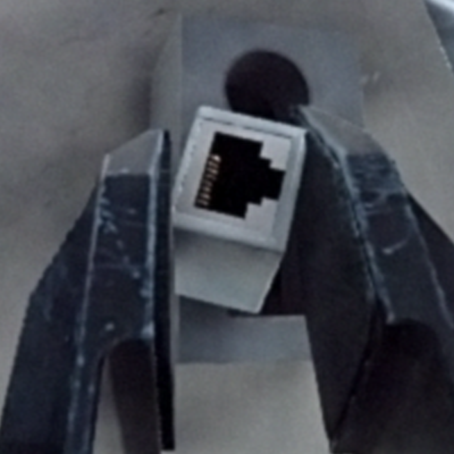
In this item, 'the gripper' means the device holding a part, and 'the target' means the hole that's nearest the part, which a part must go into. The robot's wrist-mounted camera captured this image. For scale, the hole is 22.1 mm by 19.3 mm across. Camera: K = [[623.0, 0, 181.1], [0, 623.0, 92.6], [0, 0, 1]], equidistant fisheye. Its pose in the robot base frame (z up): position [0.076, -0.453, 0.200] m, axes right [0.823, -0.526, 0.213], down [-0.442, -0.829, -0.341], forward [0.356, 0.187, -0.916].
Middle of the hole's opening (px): (273, 261)
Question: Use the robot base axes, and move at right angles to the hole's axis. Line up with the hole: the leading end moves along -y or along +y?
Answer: -y
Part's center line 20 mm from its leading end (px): (232, 215)
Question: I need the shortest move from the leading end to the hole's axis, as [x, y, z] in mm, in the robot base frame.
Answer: [9.4, -6.8, 0.0]
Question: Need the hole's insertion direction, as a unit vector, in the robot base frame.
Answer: [0.00, 0.00, -1.00]
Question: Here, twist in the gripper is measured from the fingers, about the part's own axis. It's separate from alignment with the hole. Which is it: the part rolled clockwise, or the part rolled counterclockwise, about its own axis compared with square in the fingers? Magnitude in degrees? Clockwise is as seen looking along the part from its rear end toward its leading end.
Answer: 16 deg clockwise
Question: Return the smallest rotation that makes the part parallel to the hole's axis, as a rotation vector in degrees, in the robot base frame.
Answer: [18, 4, 0]
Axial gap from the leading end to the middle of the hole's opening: 5.7 mm
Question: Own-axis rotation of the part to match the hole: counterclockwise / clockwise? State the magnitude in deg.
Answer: 16 deg counterclockwise
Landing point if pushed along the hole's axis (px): (217, 258)
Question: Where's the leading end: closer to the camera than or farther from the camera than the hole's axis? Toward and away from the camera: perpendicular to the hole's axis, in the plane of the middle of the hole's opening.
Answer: Closer
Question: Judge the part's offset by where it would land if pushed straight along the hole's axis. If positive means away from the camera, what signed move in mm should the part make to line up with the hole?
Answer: +10.9 mm
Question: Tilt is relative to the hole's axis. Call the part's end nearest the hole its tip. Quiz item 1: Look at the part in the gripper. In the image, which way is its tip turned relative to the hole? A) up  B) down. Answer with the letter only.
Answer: B
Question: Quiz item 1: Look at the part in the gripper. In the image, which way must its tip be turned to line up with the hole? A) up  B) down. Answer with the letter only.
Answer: A
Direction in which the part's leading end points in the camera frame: [0.01, 0.55, 0.84]
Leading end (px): (226, 255)
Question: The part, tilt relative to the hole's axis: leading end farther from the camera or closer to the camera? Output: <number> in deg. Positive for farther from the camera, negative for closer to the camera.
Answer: 9
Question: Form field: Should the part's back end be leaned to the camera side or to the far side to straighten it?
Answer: The back end should be leaned 9° to the far side.
